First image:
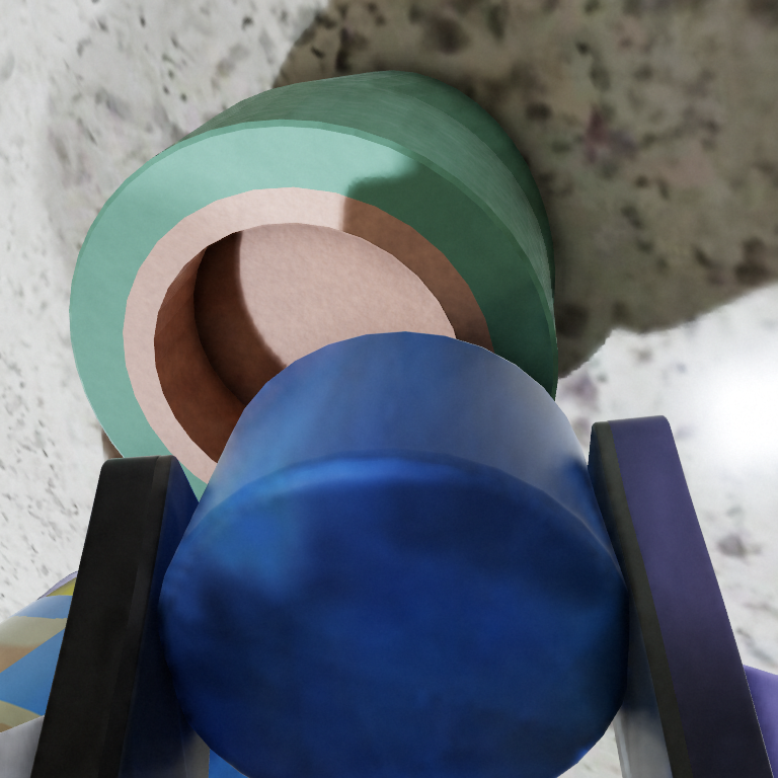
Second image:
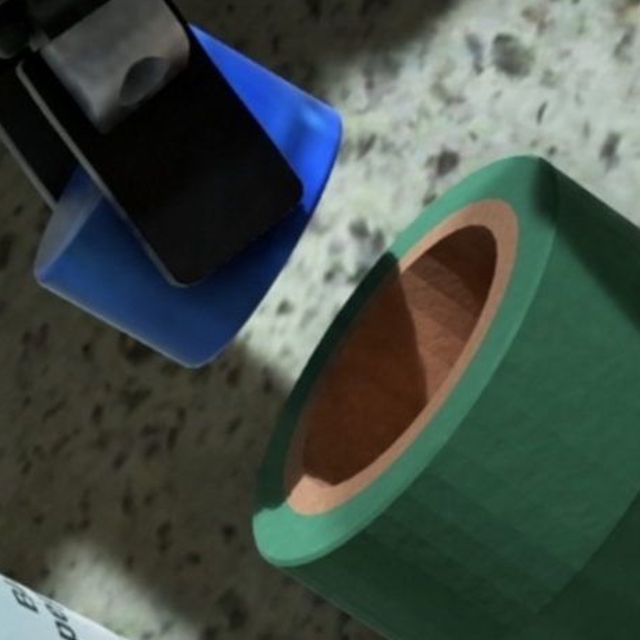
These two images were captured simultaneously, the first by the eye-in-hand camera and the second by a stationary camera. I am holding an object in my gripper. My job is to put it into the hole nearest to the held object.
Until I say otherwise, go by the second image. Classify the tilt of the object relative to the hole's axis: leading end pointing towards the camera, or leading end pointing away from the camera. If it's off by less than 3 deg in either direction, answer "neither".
towards
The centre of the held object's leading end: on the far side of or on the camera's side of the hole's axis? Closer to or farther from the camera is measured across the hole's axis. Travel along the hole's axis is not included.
far side
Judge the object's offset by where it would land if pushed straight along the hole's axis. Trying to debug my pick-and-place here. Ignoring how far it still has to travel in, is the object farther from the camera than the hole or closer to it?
Farther
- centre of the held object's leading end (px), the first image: [403, 495]
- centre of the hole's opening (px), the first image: [306, 375]
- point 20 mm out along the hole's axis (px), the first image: [267, 459]
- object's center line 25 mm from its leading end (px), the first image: [394, 654]
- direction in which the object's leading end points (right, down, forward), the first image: [0.05, -0.44, 0.90]
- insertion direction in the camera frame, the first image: [0.13, -0.50, 0.86]
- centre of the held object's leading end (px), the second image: [268, 242]
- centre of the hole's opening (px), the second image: [398, 354]
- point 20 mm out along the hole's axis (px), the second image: [284, 276]
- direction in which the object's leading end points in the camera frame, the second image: [0.85, 0.48, 0.23]
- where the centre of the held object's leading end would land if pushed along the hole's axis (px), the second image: [378, 318]
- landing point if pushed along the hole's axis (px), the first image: [420, 406]
